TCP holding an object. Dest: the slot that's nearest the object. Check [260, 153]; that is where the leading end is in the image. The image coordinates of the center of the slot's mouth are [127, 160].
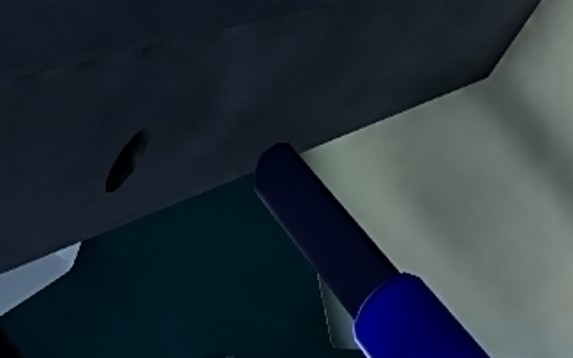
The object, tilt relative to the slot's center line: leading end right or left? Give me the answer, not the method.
right

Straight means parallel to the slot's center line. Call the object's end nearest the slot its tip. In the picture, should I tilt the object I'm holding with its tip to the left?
Yes

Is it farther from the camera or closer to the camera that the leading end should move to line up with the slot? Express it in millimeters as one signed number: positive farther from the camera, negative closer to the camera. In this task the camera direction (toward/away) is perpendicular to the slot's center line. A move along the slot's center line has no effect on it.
-4.4

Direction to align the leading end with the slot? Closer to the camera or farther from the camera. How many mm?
closer, 4.4 mm

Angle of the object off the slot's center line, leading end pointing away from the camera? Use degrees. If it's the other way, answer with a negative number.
6

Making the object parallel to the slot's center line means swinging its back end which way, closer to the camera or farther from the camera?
farther
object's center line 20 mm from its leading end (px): [380, 301]
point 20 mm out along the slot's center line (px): [266, 307]
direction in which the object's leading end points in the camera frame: [-0.63, -0.73, 0.26]
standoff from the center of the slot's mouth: 6.8 mm
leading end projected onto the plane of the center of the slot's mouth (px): [216, 108]
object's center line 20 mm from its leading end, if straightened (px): [396, 293]
